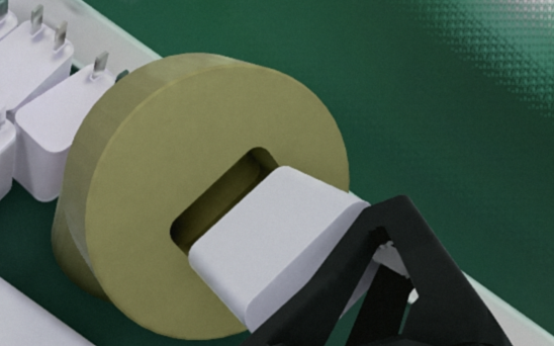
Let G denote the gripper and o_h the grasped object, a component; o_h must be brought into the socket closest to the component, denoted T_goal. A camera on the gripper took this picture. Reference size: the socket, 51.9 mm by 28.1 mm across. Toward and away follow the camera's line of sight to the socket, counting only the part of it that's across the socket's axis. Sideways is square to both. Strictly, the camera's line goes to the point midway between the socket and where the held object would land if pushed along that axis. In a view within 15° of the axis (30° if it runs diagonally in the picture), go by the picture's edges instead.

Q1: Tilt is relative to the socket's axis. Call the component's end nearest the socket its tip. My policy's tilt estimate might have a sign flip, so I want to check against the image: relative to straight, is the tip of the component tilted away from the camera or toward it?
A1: The tip is tilted away from the camera.
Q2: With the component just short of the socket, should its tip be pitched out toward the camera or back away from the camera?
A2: Out toward the camera
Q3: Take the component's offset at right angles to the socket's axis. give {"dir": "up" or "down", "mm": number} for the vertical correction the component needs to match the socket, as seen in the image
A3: {"dir": "up", "mm": 1.9}
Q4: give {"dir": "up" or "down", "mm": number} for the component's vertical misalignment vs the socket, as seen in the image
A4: {"dir": "down", "mm": 1.9}
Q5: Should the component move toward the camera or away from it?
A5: away
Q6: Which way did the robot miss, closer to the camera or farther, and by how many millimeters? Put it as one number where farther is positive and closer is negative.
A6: -3.0 mm
